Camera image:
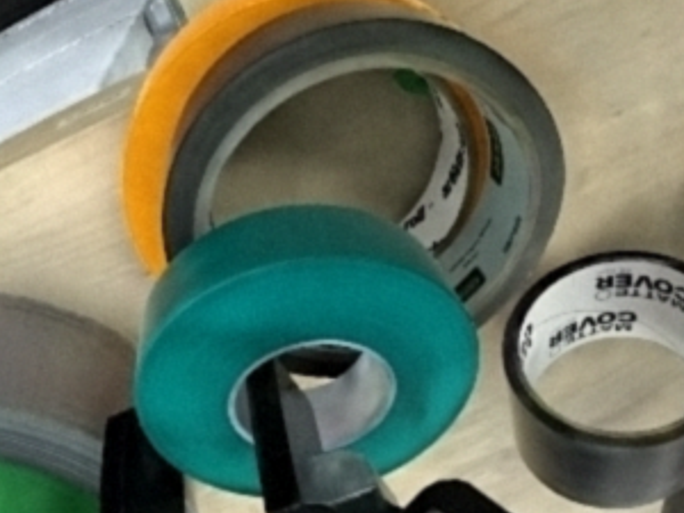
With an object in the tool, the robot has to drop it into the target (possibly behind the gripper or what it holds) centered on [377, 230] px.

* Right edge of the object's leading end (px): (447, 290)
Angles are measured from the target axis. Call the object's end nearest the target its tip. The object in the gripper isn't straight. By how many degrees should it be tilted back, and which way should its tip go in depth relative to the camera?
2°, tip toward the camera
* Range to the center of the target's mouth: 12.9 cm
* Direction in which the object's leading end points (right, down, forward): [-0.21, -0.43, 0.88]
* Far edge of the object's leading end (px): (338, 430)
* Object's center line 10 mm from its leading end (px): (306, 371)
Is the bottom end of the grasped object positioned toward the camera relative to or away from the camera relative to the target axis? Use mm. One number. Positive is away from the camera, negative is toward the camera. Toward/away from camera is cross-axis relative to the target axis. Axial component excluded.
18.0
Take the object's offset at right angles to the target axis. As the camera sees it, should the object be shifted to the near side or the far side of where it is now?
the near side
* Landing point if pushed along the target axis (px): (294, 321)
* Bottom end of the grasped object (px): (299, 341)
